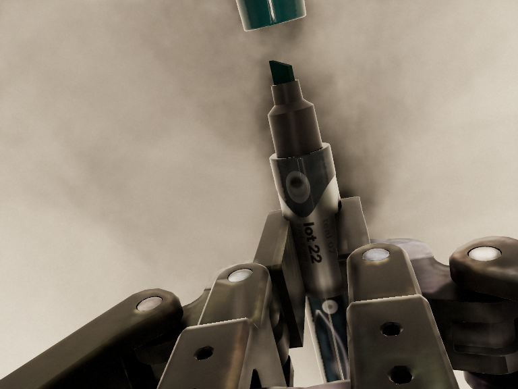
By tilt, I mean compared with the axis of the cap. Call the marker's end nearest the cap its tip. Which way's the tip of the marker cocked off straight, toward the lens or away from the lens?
Away
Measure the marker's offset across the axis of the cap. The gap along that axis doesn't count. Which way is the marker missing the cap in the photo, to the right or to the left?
It's missing it to the left.
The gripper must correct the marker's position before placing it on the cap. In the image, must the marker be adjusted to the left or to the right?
To the right
